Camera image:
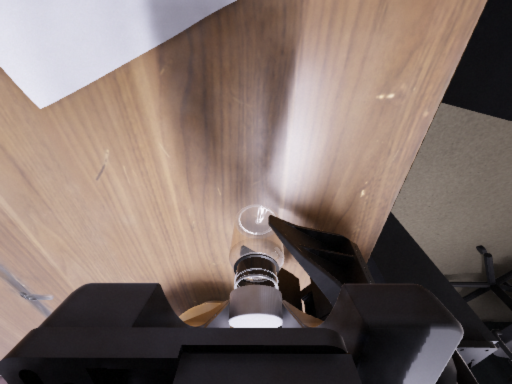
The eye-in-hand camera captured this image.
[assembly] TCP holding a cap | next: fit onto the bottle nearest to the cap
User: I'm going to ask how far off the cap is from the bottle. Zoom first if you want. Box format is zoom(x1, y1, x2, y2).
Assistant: zoom(220, 250, 320, 350)
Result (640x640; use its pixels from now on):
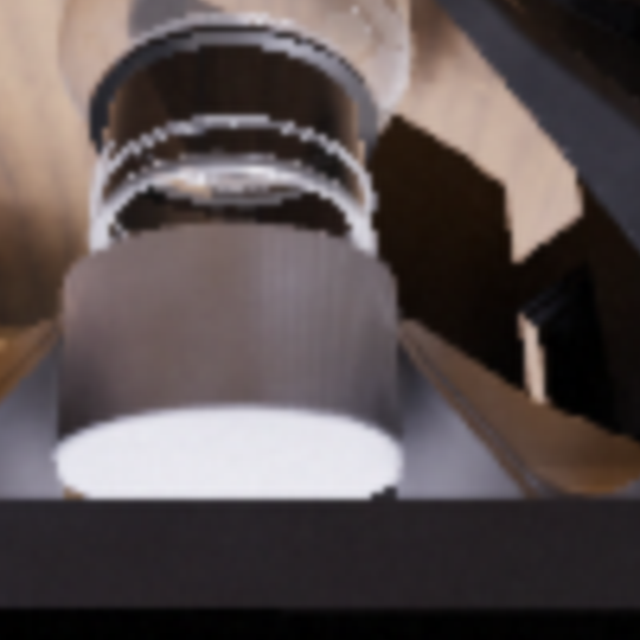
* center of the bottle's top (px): [231, 254]
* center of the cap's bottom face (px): [236, 288]
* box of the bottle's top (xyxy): [88, 166, 374, 332]
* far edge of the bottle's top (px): [230, 333]
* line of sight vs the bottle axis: 58°
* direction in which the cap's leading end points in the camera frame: [-0.01, -0.69, 0.73]
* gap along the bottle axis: 3.8 mm
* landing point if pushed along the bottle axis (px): [237, 256]
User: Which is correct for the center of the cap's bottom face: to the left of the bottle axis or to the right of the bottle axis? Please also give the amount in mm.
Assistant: right, 0.7 mm
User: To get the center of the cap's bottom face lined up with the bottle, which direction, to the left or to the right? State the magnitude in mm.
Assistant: left, 0.7 mm
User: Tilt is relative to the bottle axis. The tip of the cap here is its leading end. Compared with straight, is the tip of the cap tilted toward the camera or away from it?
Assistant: The tip is tilted 10° toward the camera.
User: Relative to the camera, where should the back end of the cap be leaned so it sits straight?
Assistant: Toward the camera
